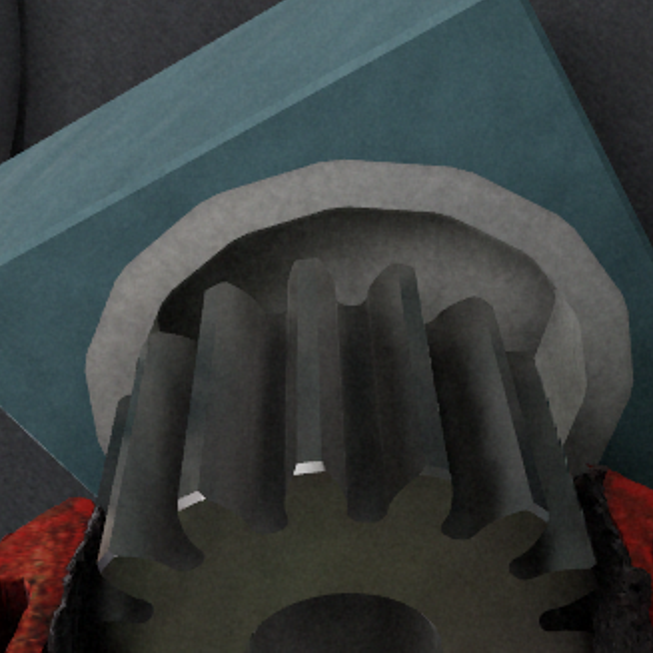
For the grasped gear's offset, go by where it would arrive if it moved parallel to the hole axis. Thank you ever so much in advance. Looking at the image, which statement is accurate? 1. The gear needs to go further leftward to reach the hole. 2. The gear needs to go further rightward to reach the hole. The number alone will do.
2
